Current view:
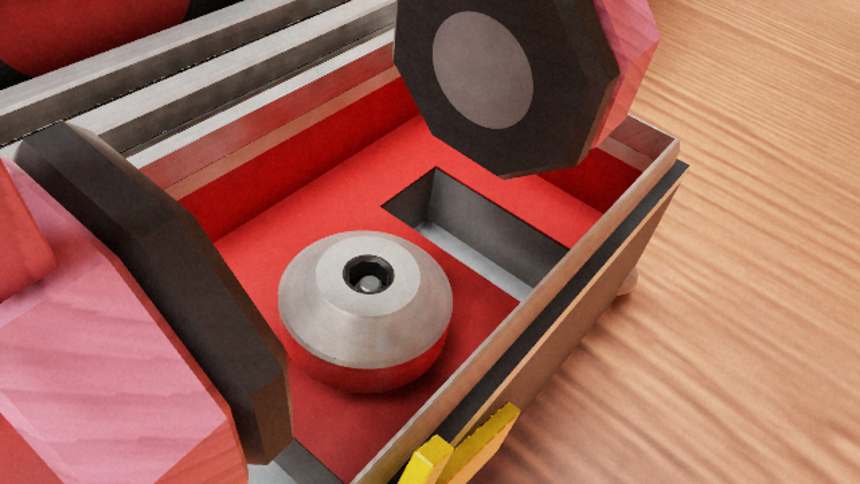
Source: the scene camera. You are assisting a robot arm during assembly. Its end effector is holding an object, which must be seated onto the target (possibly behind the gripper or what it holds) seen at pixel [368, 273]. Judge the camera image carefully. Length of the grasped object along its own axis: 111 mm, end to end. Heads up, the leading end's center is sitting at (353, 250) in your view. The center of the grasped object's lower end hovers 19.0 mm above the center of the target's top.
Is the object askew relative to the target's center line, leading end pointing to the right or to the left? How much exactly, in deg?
right, 1°
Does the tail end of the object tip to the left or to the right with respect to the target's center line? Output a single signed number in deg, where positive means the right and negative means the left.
-1
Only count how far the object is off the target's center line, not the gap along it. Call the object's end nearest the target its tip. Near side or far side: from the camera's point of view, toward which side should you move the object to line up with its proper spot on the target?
Far side
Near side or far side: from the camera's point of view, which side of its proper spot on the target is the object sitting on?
Near side
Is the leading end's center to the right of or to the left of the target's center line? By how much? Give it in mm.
left, 3.3 mm
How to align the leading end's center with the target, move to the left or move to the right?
right
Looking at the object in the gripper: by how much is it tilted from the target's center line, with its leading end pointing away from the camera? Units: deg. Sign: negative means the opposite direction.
4
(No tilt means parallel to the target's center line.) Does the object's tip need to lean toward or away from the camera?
It needs to lean toward the camera.
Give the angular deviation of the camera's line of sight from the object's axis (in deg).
38°
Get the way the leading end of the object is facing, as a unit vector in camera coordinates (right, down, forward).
[-0.11, 0.63, 0.77]
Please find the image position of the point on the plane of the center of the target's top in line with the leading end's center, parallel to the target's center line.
(349, 314)
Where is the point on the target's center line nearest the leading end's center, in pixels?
(374, 209)
